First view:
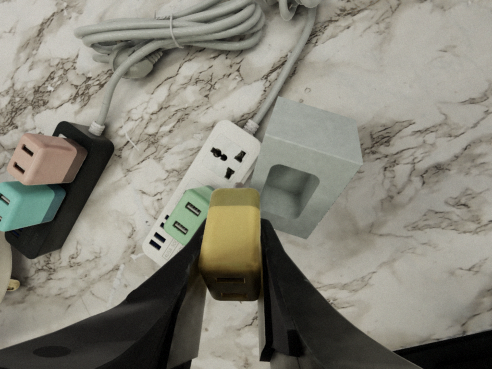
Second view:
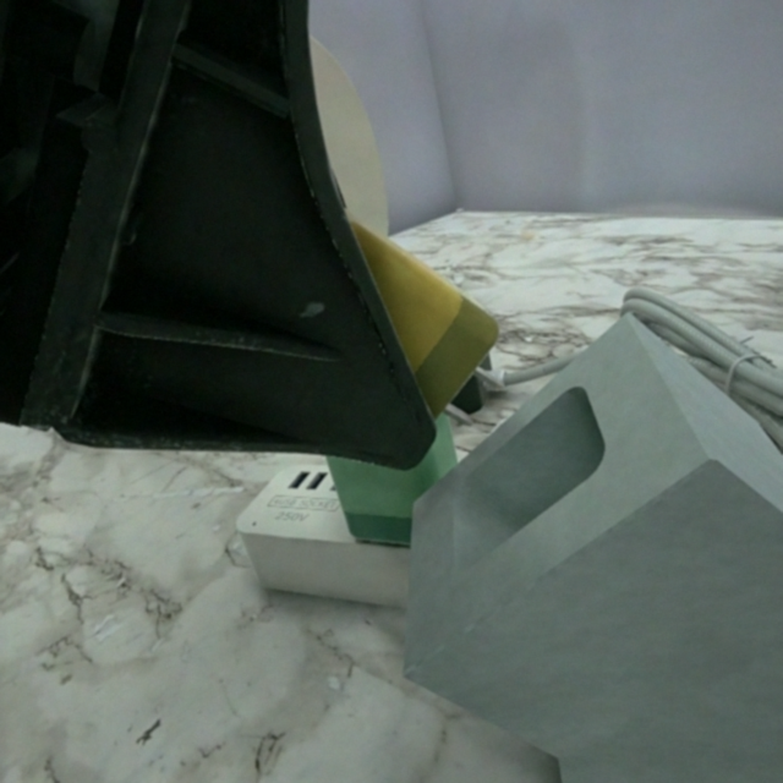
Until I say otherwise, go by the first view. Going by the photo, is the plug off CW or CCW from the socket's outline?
It's off 14° CCW.
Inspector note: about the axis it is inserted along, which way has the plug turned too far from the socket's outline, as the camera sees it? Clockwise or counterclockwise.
counterclockwise
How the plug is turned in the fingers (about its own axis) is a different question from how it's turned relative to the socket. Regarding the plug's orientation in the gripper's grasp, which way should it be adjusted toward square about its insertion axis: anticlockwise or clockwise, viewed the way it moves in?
Clockwise
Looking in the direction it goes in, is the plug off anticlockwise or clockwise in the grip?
anticlockwise
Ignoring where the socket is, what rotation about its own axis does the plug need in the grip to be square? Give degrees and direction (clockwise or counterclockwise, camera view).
6° clockwise
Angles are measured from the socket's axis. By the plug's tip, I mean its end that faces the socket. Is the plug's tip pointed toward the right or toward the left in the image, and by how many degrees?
Toward the left, 12°
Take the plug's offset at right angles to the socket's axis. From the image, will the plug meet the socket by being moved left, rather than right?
No
